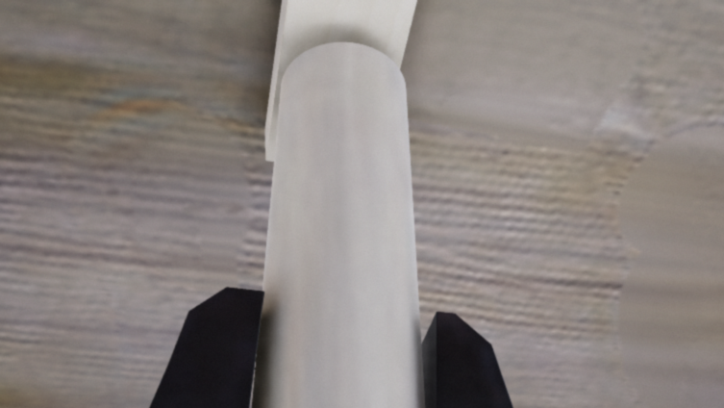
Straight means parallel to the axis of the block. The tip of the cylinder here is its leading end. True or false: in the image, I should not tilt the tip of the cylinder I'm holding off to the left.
False
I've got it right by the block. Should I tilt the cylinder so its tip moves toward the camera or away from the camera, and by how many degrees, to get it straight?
Tip away from the camera, 8°
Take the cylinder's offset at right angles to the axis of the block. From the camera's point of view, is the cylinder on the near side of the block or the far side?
The far side.
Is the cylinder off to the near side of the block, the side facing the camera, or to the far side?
far
